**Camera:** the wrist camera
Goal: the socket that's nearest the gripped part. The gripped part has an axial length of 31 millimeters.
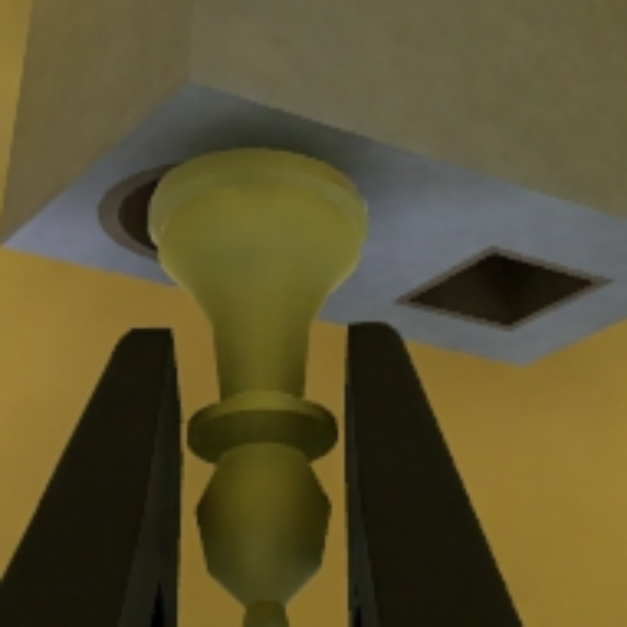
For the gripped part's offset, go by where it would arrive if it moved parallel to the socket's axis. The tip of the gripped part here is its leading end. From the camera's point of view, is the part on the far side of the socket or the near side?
The near side

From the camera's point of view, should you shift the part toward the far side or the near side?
The far side

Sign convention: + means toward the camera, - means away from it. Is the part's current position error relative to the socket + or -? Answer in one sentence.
The error is +.

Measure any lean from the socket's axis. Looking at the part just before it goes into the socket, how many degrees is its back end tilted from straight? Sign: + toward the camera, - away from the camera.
+7.0°

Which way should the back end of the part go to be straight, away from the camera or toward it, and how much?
Away from the camera, 7.0 degrees.

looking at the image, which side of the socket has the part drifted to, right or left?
right

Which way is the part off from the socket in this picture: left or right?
right

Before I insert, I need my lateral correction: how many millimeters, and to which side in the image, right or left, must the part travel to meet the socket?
2 mm, left
